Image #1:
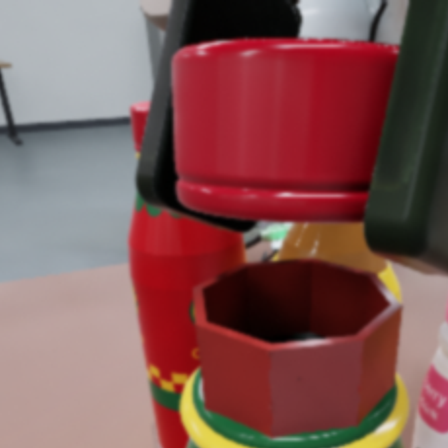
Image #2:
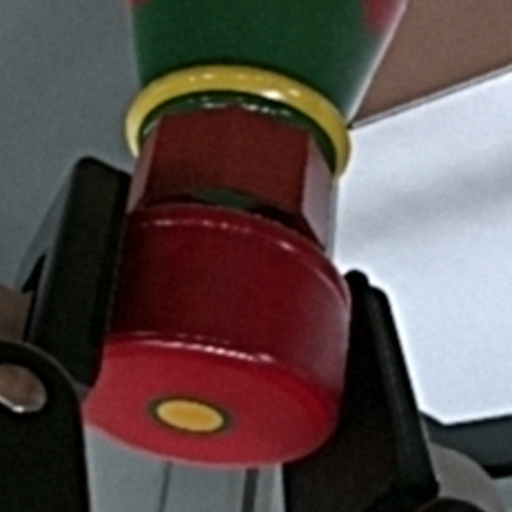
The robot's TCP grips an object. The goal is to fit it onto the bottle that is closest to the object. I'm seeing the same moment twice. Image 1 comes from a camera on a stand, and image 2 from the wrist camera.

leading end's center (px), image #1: [306, 205]
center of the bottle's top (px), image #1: [294, 296]
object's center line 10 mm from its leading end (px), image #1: [308, 130]
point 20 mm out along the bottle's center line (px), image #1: [293, 150]
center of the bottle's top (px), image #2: [222, 239]
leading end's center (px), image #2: [213, 288]
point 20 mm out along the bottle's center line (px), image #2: [202, 367]
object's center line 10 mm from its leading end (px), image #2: [201, 353]
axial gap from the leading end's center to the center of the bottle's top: 11.2 mm
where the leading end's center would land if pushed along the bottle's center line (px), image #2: [225, 216]
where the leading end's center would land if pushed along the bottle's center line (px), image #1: [306, 277]
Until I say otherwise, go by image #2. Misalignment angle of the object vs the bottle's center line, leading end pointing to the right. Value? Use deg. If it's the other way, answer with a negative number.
1
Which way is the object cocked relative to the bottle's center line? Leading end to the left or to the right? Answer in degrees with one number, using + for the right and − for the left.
1
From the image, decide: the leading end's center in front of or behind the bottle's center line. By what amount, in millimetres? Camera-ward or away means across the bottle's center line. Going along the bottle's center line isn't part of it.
6.9 mm in front
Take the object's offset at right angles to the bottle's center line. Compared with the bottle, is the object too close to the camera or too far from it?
Too close
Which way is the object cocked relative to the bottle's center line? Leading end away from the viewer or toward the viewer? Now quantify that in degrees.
9° away
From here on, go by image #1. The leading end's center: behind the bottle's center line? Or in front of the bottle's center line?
behind
